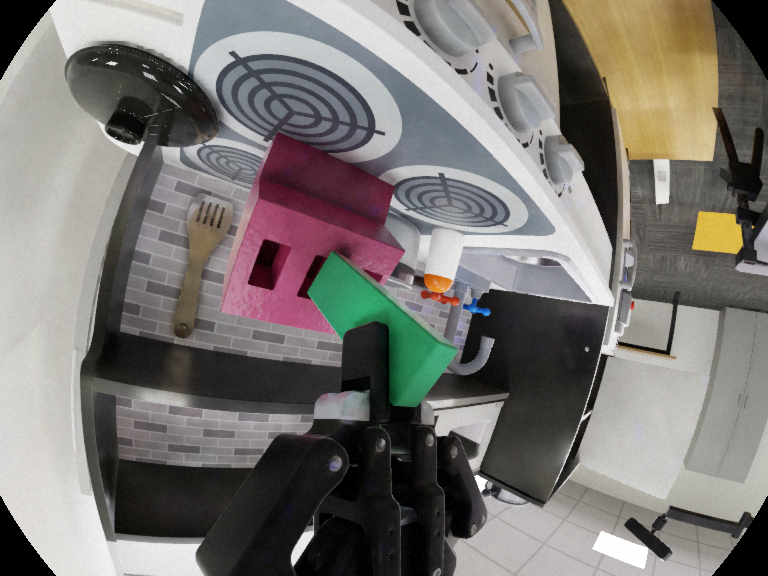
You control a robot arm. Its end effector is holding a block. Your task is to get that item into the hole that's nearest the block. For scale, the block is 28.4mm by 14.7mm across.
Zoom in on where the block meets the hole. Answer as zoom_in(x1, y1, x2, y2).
zoom_in(240, 210, 480, 450)
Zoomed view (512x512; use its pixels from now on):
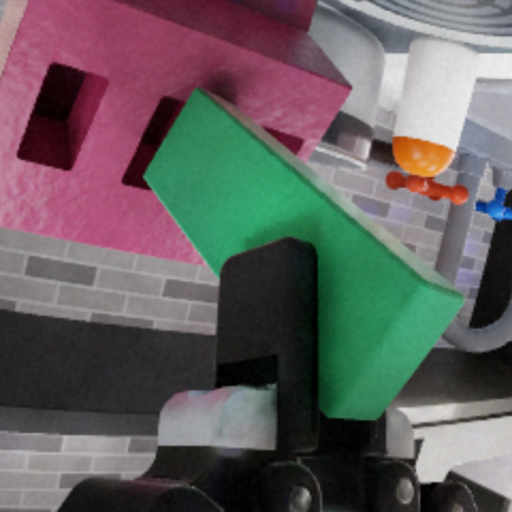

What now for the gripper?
Swing the block's rear end 12 degrees left and 5 degrees away from the camera, pivoting on its leading end. Twist it 11 degrees counterclockwise, as seen from its rear end. Shift the block 6 mm left and 3 mm away from the camera. Then slide it straight in.

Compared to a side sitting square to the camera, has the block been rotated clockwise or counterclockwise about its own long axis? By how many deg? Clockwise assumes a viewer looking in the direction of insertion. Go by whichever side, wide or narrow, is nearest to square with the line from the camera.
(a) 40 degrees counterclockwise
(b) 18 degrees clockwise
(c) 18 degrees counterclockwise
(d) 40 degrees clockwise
c

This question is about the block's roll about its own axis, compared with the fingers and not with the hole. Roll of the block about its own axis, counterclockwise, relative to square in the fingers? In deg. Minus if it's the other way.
-1
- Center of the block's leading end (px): [188, 140]
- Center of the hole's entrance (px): [166, 148]
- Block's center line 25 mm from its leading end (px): [229, 183]
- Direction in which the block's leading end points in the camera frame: [-0.52, -0.43, 0.73]
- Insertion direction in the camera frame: [-0.35, -0.58, 0.73]
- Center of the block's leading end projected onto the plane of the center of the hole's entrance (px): [186, 133]
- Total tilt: 13 degrees
